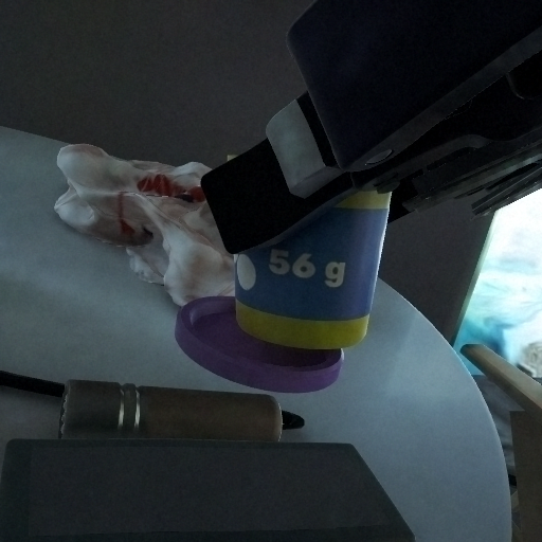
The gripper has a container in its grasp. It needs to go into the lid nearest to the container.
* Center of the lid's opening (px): [262, 330]
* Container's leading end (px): [300, 328]
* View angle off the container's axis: 74°
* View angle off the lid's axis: 68°
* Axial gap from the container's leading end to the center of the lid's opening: 4.8 mm
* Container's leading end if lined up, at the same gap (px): [266, 315]
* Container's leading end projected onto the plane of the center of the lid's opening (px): [296, 343]

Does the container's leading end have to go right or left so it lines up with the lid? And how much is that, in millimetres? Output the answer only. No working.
Left, 10.4 mm

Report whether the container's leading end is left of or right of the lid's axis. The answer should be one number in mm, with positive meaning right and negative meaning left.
10.4

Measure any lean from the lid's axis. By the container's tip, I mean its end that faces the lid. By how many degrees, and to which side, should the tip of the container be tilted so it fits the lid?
9° to the left

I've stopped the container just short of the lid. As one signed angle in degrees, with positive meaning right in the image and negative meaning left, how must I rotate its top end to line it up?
9°

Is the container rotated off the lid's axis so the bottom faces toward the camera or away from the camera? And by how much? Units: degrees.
Toward, 4°

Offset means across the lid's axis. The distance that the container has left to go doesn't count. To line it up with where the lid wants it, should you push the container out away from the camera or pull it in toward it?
Push out
